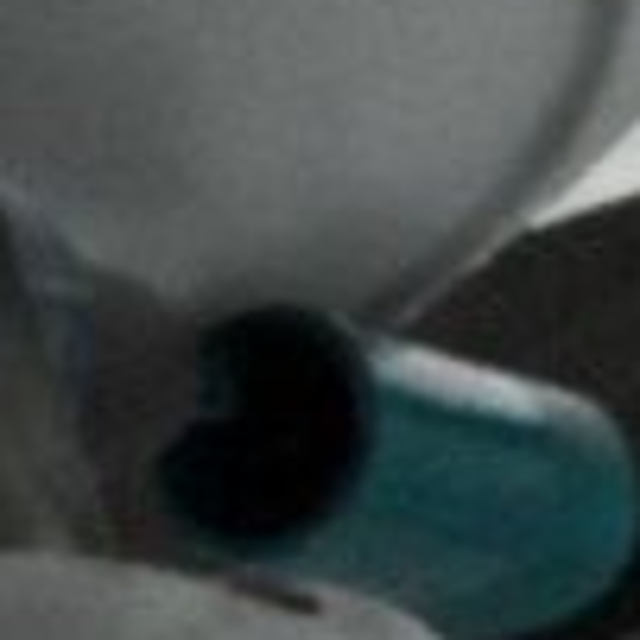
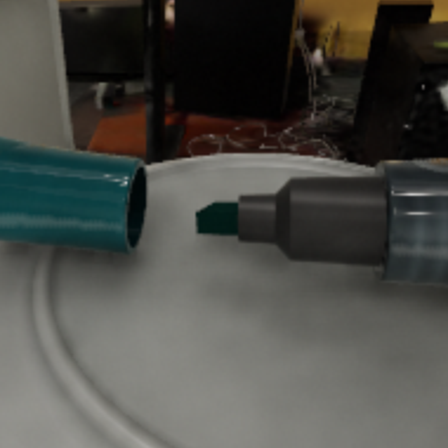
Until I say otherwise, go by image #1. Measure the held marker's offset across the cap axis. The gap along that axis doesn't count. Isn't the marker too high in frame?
Yes
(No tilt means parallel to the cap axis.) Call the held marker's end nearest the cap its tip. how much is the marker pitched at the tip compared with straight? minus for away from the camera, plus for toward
-5°
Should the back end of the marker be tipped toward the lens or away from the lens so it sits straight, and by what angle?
Away from the lens, 5°
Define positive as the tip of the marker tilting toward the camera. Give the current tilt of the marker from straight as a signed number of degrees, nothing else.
-5
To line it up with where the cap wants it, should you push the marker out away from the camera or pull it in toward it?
Push out
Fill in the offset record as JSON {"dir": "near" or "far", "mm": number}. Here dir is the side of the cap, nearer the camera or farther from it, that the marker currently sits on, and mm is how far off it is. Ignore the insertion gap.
{"dir": "near", "mm": 2.8}
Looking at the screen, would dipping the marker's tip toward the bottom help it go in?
Yes
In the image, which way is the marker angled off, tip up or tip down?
Tip up
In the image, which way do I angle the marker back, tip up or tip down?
Tip down
